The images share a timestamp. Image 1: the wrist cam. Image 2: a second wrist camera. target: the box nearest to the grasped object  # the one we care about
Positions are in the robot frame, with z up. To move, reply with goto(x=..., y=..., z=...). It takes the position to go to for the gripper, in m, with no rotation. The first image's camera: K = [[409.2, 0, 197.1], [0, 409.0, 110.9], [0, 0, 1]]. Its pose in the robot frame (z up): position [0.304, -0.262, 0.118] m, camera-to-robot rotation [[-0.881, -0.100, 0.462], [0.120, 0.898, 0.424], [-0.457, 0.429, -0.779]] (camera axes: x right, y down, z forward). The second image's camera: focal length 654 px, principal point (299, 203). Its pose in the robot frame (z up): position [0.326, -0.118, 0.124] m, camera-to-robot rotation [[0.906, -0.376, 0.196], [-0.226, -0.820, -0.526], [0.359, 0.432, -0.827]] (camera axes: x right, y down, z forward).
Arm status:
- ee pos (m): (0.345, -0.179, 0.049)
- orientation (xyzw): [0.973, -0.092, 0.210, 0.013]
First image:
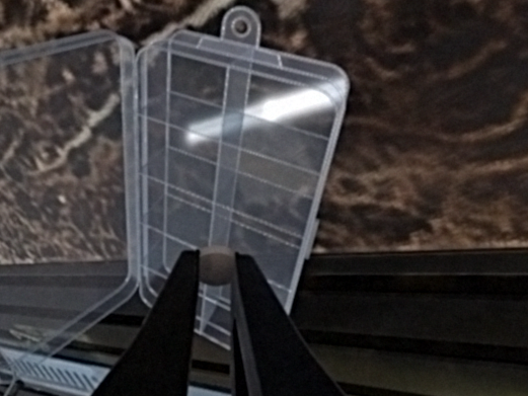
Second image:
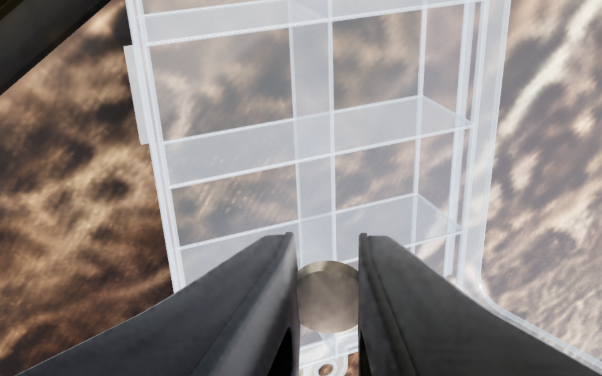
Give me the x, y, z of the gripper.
(0.345, -0.179, 0.049)

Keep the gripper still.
goto(x=0.345, y=-0.179, z=0.049)
